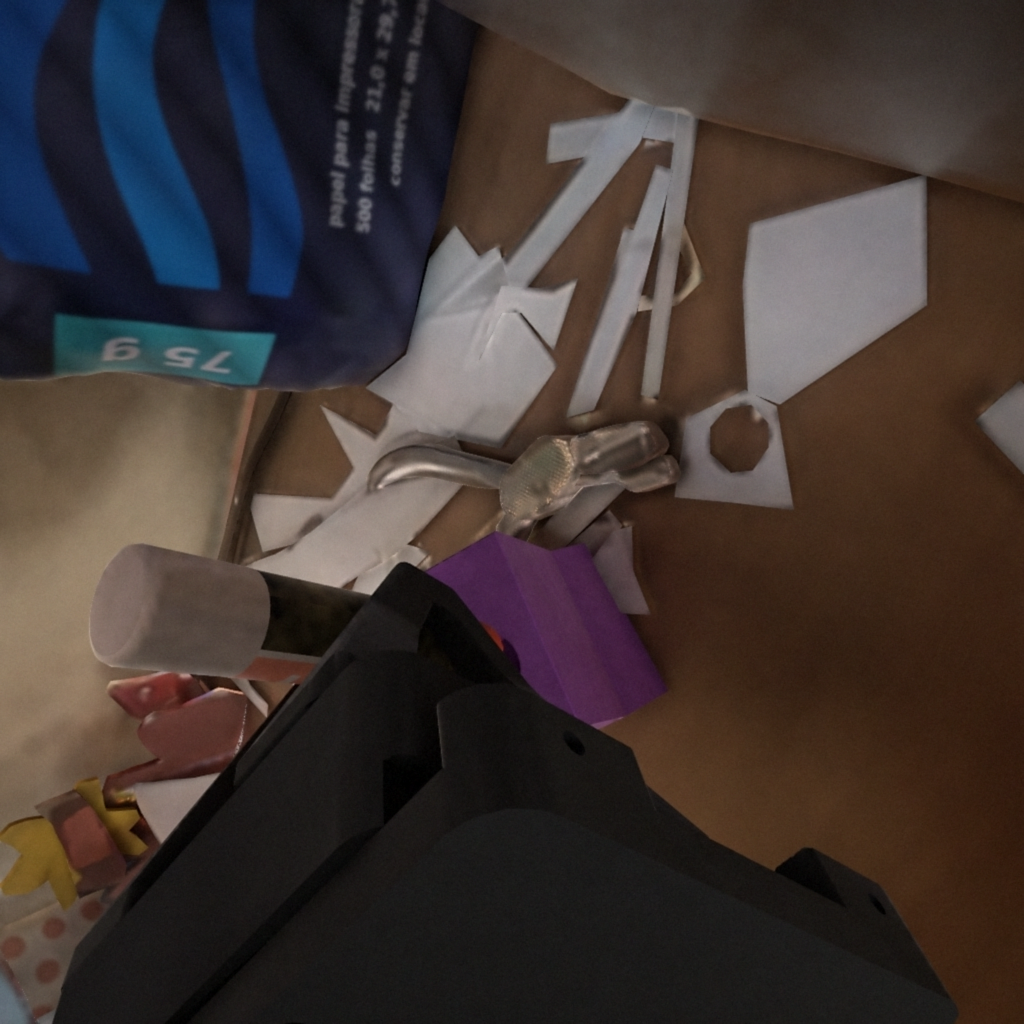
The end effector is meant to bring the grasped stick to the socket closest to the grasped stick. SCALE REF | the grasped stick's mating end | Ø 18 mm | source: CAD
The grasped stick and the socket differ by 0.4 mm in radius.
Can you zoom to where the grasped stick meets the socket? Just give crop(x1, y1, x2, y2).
crop(190, 390, 640, 840)
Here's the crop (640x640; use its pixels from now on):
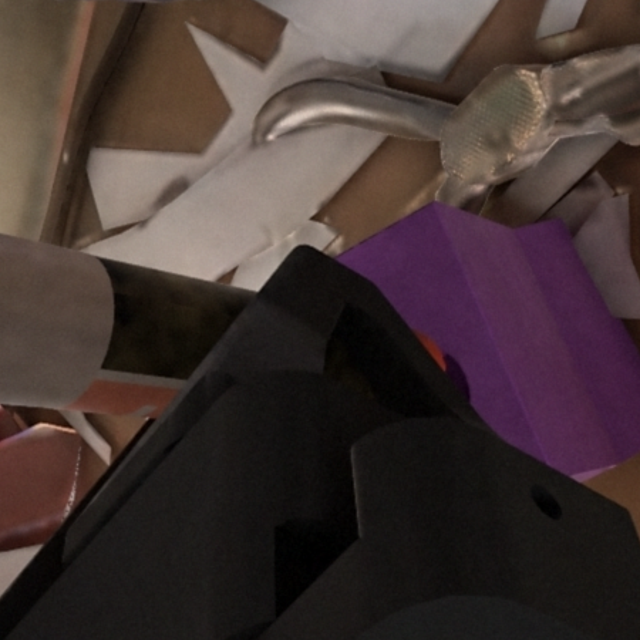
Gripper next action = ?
Swing the grasped stick's rear end 6° toward the bottom of the picture and 15° toward the viewer, pivoting on its leading end. Shift the grasped stick 2.7 mm toward the bottom of the picture and 4.4 mm away from the viewer. Then guide it straight in.
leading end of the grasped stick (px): x=407, y=382
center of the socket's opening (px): x=419, y=399
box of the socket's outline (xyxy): [370, 343, 470, 455]
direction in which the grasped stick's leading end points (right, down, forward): [0.61, 0.24, 0.76]
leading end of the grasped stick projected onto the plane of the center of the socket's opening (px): x=442, y=383
